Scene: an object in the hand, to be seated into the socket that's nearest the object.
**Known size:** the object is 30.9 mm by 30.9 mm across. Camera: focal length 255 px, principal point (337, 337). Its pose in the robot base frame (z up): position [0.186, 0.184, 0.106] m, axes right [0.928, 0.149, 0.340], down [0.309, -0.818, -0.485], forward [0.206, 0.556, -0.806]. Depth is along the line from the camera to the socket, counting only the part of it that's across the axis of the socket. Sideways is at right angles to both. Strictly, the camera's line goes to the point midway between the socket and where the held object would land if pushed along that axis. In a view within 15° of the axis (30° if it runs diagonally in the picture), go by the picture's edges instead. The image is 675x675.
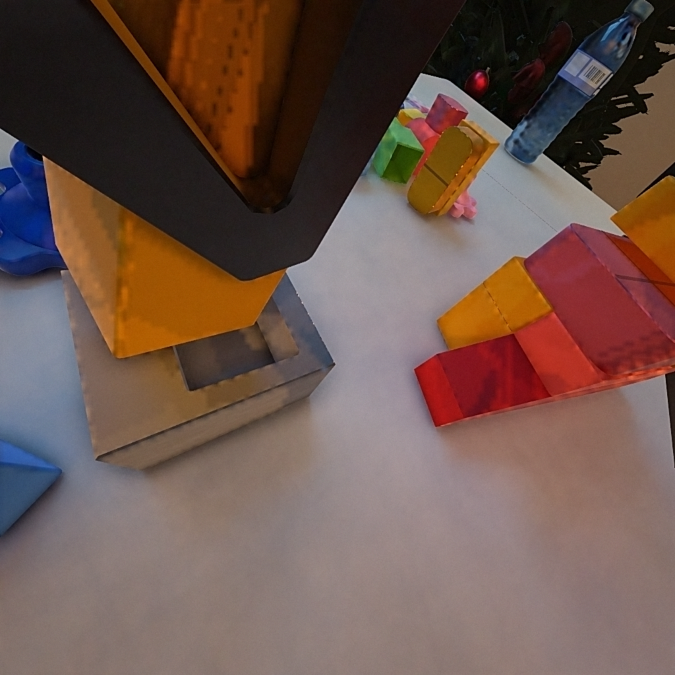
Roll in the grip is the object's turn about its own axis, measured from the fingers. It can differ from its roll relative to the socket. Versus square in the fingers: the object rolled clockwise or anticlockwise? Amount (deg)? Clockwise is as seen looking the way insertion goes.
10° anticlockwise

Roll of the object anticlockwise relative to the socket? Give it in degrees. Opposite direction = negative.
10

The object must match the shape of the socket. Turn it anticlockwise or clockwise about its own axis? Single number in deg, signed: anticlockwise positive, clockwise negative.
-10

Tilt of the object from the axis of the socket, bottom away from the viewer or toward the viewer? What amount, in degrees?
4° toward

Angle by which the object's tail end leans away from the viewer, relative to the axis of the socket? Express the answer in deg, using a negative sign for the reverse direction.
4

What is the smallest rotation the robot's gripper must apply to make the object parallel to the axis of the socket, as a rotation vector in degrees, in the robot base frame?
[12, -13, 0]

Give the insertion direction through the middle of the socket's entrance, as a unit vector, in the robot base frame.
[0.00, 0.00, -1.00]

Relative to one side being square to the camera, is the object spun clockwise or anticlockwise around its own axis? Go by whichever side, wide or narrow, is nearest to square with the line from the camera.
anticlockwise

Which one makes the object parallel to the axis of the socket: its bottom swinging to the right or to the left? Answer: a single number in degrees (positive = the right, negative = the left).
17

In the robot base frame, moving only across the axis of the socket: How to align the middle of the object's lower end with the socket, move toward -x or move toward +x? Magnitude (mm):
13.9 mm +x

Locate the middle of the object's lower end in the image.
(168, 289)

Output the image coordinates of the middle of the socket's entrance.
(231, 325)

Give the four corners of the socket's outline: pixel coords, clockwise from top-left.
(155, 293), (262, 276), (300, 353), (187, 392)

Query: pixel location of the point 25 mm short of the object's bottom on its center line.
(190, 197)

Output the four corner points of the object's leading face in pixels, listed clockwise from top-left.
(53, 241), (201, 245), (255, 325), (115, 361)

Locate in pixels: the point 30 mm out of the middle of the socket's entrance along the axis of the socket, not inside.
(231, 248)

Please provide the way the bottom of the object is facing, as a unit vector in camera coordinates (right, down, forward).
[-0.56, 0.56, 0.61]

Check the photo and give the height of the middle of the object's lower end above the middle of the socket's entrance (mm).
12.5

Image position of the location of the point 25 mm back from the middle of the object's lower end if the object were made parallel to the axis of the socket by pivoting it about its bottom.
(139, 192)
